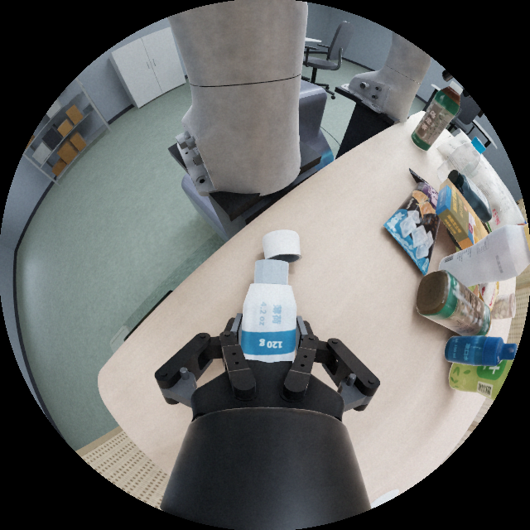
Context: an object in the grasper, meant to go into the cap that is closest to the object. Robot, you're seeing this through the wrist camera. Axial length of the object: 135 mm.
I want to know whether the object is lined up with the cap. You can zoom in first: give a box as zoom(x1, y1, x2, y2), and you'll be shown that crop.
zoom(170, 220, 360, 410)
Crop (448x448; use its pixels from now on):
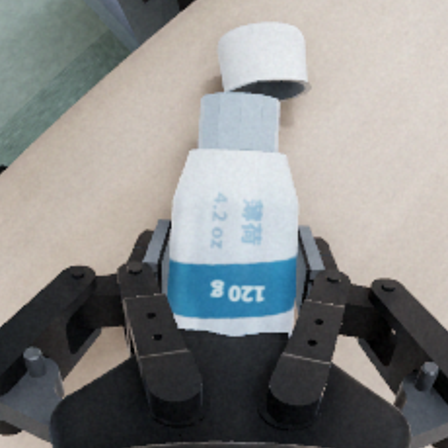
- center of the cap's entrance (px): [266, 92]
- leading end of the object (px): [240, 100]
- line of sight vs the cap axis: 74 degrees
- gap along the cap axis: 4.6 mm
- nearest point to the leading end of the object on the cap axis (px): [267, 103]
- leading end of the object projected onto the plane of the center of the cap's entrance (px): [239, 89]

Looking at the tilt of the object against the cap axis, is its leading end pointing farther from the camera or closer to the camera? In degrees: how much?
closer, 4 degrees

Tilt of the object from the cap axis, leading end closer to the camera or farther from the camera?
closer

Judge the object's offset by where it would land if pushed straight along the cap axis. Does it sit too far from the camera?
No.

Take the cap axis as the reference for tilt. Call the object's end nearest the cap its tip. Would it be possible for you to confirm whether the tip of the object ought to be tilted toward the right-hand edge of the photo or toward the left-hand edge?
It ought to be tilted toward the left-hand edge.

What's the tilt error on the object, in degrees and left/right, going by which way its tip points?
8° right

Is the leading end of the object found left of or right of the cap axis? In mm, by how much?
left, 11.4 mm

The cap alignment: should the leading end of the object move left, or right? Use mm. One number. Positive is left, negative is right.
-11.4
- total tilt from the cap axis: 9 degrees
